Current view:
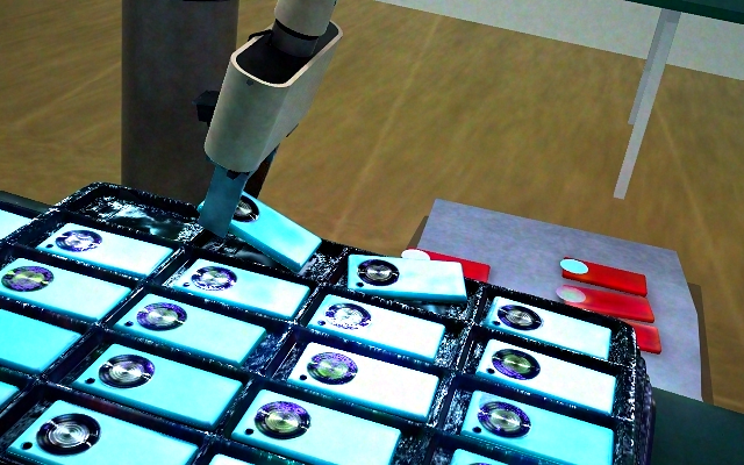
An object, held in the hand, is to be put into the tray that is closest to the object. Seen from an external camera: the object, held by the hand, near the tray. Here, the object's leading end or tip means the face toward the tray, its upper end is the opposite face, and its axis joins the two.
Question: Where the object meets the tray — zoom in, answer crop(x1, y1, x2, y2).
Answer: crop(120, 120, 460, 460)
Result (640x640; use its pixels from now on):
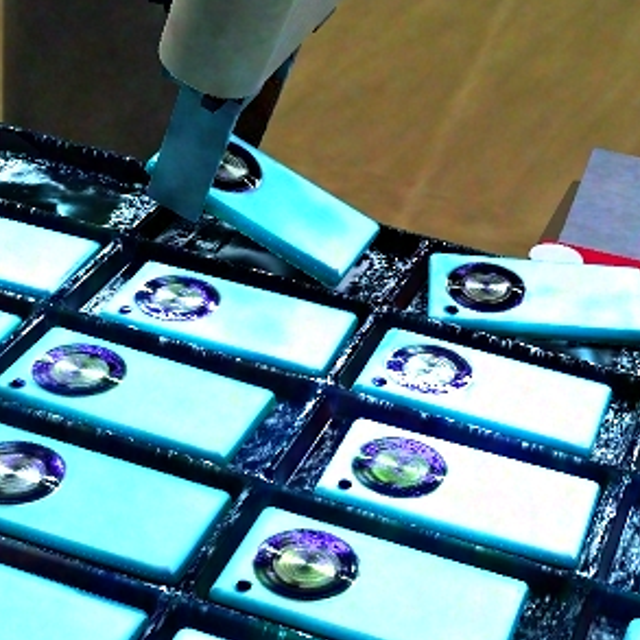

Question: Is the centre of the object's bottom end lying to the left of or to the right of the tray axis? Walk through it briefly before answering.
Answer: Leading end at (263, 204), tray at (281, 236)
Gap along the axis ≈ 20.1 mm
Pushed straight in, it lands at (260, 240)
Its miss has a component of 21.0 px to the left
Scale that way ≈ 2.07 px/mm
Offset = 21.0 / 2.07 = 10.1 mm
Answer: Left

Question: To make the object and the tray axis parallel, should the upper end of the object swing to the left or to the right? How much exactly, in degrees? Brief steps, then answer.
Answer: Leading end at (263, 204)
10 mm back along its center line: (270, 188)
If it were straight, that would be at (265, 185)
The difference has a component of 5.9 px to the right
At about 2.12 px/mm, that's 5.9 / 2.12 = 2.8 mm
Its upper end leans asin(2.8 / 10) = 16° that way, so its leading end points to the left
Answer: 16° left

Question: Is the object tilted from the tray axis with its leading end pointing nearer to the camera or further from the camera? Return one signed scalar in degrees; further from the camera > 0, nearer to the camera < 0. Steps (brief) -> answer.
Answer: If it were straight, the object would be seen about 62° from end-on
It's seen about 52° from end-on
Its upper end leans 62 - 52 = 10° nearer to the camera, so its leading end points further from the camera
Answer: +10

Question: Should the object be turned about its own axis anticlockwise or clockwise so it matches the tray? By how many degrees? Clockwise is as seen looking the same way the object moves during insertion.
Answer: 1° anticlockwise

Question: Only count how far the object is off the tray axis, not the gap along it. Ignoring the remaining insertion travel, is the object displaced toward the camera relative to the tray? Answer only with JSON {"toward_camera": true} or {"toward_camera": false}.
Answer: {"toward_camera": true}

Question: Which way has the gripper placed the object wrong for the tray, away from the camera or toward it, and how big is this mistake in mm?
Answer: Toward the camera, 5.3 mm.

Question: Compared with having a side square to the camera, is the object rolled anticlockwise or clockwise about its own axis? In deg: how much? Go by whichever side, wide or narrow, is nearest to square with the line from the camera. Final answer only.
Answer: 11° clockwise

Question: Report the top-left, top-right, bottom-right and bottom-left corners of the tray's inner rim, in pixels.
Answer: (131, 234), (194, 177), (425, 239), (379, 303)

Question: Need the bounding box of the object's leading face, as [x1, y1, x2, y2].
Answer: [141, 122, 378, 291]

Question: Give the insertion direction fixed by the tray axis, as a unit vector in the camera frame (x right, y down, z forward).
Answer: [-0.14, 0.87, 0.47]

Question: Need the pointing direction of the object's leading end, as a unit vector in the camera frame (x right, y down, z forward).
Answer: [-0.41, 0.71, 0.57]

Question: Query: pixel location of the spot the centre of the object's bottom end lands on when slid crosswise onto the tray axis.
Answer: (285, 200)
